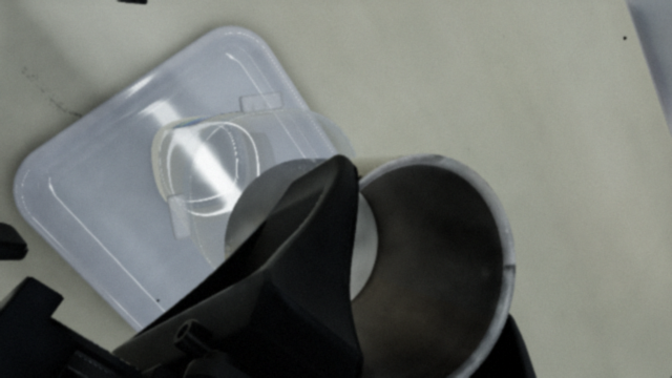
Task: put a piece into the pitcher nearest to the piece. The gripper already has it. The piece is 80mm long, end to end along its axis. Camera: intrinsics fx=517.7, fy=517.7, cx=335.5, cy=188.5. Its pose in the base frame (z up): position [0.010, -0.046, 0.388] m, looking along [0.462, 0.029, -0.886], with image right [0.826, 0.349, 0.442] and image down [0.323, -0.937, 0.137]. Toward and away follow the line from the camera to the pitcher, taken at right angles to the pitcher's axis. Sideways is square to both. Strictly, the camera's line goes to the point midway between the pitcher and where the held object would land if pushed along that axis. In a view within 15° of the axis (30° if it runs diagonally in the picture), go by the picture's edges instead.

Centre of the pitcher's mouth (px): (283, 199)
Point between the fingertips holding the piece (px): (411, 255)
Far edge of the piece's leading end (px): (369, 274)
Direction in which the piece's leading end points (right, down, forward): [-0.47, -0.04, 0.88]
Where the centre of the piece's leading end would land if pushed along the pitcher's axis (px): (296, 237)
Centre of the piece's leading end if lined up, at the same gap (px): (292, 203)
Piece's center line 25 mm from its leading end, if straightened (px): (332, 258)
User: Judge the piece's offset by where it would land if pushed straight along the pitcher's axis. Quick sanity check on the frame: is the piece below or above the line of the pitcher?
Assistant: Below
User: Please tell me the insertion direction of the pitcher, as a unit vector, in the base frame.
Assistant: [0.00, 0.00, -1.00]
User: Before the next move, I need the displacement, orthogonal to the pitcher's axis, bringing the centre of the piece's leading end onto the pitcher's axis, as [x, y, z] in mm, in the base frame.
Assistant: [-12.0, 13.5, 0.0]
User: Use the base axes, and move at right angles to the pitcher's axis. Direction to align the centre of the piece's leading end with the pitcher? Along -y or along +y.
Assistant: +y
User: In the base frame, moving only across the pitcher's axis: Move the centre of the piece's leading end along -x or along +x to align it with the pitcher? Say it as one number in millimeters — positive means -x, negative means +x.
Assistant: 12.0
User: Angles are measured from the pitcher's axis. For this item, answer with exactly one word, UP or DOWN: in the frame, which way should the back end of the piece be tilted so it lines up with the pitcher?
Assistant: DOWN
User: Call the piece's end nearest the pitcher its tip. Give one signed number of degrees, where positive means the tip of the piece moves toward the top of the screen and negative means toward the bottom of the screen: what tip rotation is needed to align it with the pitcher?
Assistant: 6
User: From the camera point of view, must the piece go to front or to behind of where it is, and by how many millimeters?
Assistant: To front, 13.7 mm
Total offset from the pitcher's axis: 18.1 mm
